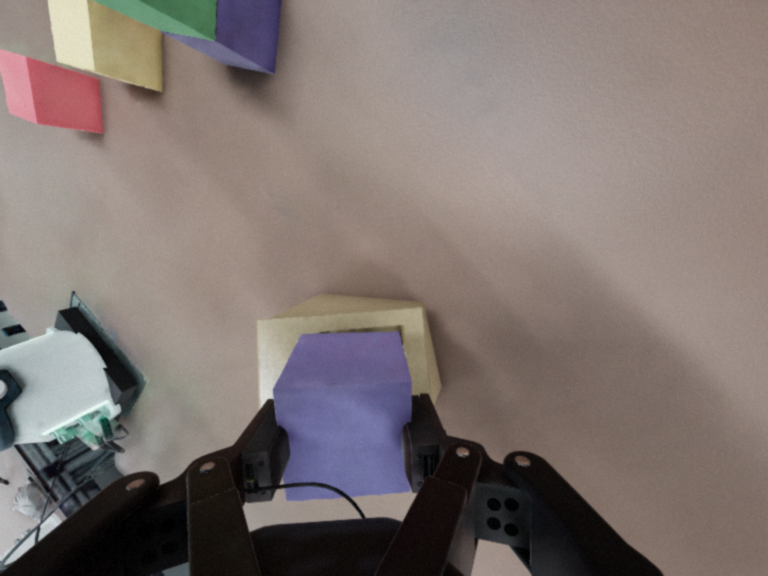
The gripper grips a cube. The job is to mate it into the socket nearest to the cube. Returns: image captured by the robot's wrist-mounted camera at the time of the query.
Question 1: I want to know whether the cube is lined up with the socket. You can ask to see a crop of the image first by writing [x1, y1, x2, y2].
[260, 300, 440, 480]
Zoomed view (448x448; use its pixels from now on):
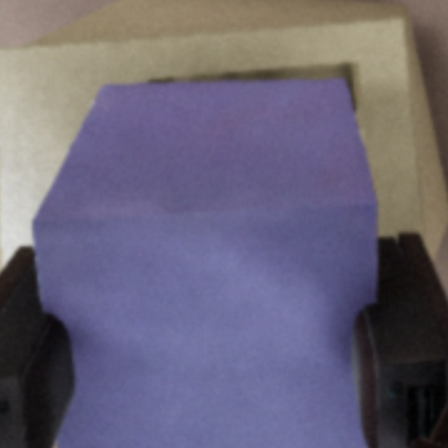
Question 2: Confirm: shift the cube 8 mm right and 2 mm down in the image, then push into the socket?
Not yet. Tilt the cube's rear end 23 degrees up in the image, pivoting on its leading end. Twist it 3 degrees counterclockwise, as seen from its rear end. Then make that move, and slide it straight in.
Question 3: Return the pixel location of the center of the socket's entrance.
(258, 178)
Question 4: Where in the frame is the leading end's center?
(228, 183)
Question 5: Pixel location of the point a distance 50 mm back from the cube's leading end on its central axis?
(216, 323)
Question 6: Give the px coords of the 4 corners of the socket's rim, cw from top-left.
(141, 79), (358, 61), (378, 278), (152, 303)
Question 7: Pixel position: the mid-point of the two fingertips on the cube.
(223, 272)
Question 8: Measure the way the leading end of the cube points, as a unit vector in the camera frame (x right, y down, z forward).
[-0.06, -0.25, 0.97]
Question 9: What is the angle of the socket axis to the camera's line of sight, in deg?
7 degrees
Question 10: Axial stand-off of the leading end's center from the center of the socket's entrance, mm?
Unclear from nearly end-on: about 19 to 43 mm. A look from the side would settle it.
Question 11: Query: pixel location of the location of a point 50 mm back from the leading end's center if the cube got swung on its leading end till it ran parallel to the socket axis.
(223, 220)
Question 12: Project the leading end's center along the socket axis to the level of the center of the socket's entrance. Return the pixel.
(230, 171)
